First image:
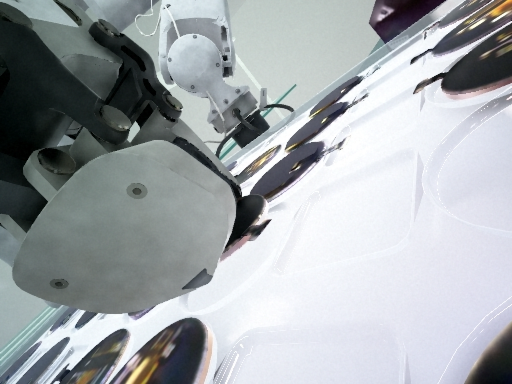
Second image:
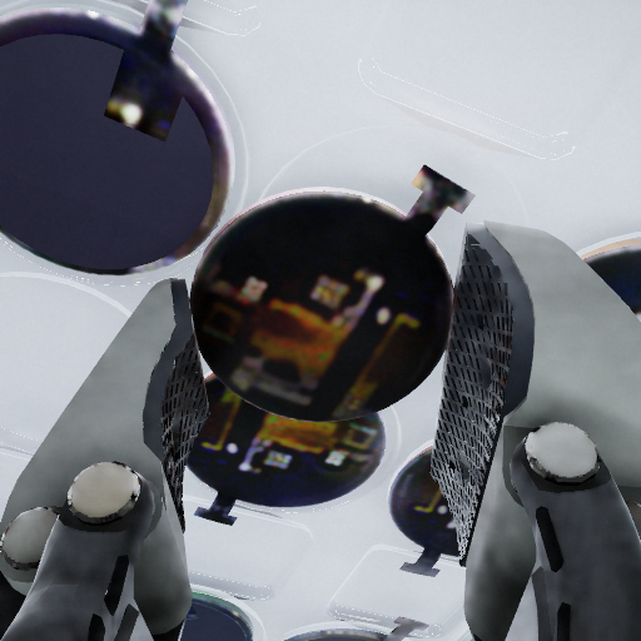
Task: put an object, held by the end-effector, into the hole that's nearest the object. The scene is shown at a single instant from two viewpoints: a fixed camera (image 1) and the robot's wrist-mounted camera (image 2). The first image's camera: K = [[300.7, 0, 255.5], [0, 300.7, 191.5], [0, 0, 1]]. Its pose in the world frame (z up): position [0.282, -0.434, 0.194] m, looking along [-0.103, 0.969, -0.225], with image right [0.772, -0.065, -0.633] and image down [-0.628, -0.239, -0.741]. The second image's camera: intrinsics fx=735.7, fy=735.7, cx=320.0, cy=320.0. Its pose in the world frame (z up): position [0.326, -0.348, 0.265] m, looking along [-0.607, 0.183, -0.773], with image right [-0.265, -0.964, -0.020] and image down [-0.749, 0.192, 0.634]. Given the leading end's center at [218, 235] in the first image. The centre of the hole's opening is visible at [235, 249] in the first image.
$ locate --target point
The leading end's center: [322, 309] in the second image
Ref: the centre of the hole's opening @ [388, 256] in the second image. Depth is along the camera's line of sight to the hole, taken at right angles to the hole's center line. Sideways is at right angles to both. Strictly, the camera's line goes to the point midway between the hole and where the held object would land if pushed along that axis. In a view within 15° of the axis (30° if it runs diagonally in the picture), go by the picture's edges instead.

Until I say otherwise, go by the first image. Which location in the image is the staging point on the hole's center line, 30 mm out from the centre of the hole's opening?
[175, 184]

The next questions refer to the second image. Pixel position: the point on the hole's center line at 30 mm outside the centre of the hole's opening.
[399, 377]

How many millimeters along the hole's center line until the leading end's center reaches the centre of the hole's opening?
4.3 mm

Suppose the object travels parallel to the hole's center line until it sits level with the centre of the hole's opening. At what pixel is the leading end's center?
[322, 294]

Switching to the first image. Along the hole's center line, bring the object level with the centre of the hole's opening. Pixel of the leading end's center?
[225, 243]

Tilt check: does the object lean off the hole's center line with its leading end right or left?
Left

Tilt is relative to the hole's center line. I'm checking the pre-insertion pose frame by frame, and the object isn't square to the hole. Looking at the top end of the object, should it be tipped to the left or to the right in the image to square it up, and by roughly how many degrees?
To the left, about 7°

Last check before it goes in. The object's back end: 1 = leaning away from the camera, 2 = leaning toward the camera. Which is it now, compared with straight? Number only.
2

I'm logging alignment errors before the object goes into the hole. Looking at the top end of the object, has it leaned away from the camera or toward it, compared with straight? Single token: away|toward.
toward

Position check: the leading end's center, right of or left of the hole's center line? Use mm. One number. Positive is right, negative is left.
-1.1

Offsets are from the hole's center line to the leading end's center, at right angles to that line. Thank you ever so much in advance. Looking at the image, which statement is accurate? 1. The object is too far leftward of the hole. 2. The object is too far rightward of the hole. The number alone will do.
1

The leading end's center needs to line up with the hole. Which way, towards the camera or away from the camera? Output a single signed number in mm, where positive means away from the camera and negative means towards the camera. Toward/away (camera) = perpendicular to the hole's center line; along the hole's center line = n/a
-14.2

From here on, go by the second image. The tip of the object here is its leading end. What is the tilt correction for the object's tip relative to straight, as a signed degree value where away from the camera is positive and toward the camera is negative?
-8°

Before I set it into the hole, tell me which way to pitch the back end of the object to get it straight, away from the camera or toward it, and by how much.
Away from the camera by 8°

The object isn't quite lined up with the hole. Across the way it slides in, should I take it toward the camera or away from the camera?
toward

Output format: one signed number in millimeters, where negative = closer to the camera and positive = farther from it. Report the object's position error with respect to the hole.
7.9
